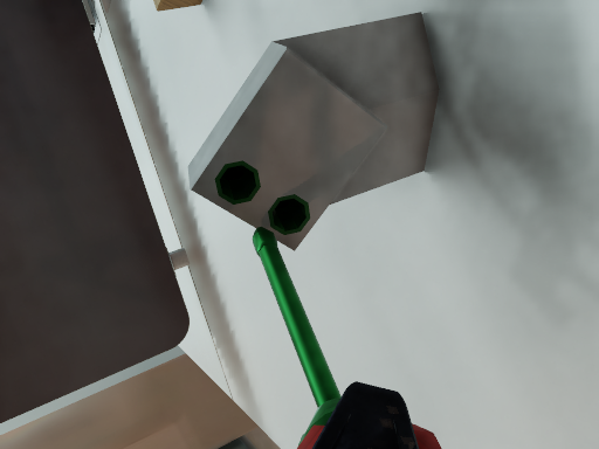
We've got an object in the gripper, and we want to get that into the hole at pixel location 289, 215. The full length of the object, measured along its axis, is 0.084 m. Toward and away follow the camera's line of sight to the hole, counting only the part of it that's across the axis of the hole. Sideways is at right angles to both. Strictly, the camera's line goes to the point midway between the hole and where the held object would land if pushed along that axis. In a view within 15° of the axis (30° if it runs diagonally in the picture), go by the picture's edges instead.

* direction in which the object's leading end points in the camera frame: [-0.32, -0.66, 0.68]
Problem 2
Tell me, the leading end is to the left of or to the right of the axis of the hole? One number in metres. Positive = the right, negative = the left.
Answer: -0.0094
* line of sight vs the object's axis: 46°
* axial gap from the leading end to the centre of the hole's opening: 0.0019 m
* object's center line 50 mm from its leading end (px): (322, 385)
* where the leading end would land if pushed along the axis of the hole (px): (258, 227)
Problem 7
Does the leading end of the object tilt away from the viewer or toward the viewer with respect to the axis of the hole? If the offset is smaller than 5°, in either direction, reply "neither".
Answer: toward
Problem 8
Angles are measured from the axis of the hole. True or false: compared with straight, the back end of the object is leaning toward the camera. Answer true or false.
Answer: false
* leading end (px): (259, 229)
